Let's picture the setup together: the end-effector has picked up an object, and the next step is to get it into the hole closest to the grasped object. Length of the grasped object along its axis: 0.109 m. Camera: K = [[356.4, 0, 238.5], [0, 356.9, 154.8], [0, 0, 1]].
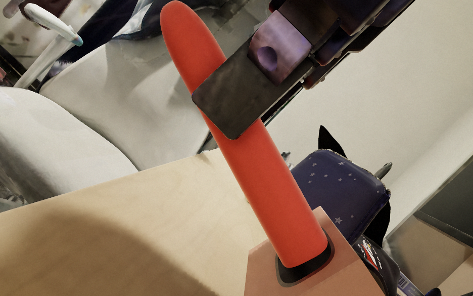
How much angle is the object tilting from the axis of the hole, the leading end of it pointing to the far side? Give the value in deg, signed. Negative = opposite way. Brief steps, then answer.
If it were straight, the object would be seen about 72° from end-on
It's seen about 73° from end-on
Its tail end leans 73 - 72 = 1° to the far side, so its leading end points to the near side
=> -1
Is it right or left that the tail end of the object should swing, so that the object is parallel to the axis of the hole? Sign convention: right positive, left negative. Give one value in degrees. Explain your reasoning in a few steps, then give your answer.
Leading end at [302, 244]
50 mm back along its center line: [242, 134]
If it were straight, that would be at [233, 140]
The difference has a component of 10.3 px right
At about 2.5 px/mm, that's 10.3 / 2.5 = 4.1 mm
Its tail end leans asin(4.1 / 50) = 5° that way, so its leading end points left
=> -5
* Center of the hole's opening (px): [301, 252]
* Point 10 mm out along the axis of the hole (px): [288, 231]
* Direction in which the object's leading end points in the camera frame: [0.48, 0.88, 0.00]
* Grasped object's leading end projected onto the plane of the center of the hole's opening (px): [305, 248]
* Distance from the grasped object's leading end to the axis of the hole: 2.2 mm
